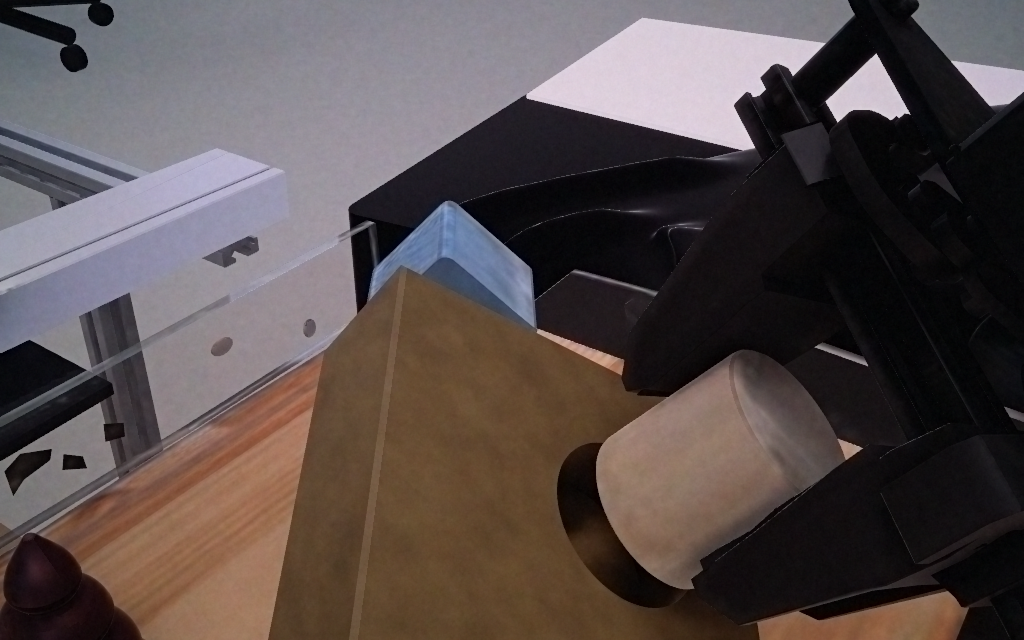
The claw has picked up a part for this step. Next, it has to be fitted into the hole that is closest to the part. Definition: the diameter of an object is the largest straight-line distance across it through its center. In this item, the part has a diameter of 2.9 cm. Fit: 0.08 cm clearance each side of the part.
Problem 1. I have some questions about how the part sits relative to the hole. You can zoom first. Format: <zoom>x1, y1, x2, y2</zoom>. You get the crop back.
<zoom>490, 290, 840, 640</zoom>
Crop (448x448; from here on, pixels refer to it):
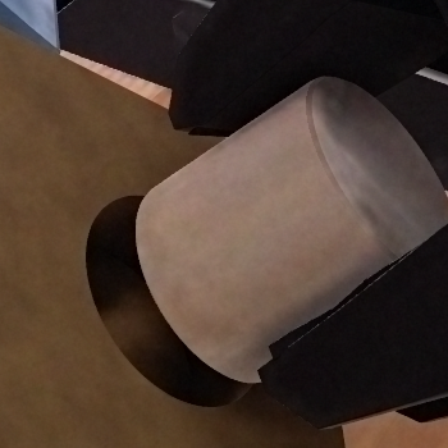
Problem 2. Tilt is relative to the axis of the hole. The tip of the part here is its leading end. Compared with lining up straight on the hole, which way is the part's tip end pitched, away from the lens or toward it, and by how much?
Toward the lens, 7°
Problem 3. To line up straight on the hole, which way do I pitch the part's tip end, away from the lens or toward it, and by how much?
Away from the lens, 7°
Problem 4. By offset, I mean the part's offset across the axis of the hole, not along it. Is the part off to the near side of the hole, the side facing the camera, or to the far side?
far
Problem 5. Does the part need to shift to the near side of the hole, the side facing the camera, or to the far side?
near
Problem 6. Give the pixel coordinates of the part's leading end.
(209, 282)
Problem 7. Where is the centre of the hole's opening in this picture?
(176, 296)
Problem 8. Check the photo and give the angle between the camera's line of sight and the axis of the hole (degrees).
51 deg
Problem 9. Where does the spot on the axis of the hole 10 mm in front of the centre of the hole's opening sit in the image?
(226, 263)
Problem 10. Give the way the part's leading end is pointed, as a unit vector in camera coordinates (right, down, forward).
[-0.66, 0.54, 0.52]
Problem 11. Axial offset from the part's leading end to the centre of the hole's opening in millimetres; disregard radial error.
4.3 mm
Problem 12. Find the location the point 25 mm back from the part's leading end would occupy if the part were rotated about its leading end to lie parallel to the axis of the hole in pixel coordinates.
(344, 193)
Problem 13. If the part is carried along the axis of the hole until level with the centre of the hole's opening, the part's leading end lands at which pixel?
(188, 296)
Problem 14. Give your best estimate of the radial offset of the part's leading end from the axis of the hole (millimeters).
2.2 mm
